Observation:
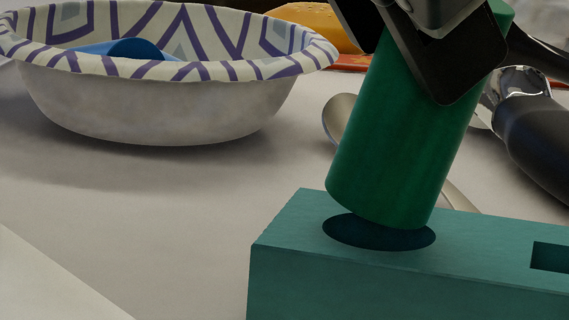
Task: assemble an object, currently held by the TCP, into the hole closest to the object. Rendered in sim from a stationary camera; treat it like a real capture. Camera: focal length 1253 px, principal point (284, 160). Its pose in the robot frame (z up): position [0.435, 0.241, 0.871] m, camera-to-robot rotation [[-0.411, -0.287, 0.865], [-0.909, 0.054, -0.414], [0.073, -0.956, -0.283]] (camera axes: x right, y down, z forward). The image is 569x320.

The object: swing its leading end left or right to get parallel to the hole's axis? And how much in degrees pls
15° right
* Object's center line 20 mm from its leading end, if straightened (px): (383, 127)
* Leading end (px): (375, 202)

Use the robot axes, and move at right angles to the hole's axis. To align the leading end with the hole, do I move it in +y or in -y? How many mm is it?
0.1 mm -y
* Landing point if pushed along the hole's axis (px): (373, 227)

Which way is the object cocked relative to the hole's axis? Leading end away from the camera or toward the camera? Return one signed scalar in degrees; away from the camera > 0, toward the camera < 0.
3

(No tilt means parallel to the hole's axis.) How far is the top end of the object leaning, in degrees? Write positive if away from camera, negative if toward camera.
-3°
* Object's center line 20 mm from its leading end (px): (403, 132)

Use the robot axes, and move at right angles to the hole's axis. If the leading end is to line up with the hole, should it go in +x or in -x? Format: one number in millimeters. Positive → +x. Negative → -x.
-2.9

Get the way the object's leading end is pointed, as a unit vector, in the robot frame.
[0.18, 0.20, -0.96]
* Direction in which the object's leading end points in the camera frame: [-0.33, 0.88, 0.34]

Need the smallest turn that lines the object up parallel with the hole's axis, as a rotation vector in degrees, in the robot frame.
[-12, 10, 0]
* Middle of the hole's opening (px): (378, 231)
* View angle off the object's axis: 70°
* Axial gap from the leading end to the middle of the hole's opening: 6.8 mm
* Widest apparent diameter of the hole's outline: 114 px
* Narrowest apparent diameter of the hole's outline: 38 px
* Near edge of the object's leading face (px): (372, 222)
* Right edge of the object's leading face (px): (427, 221)
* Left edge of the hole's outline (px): (322, 225)
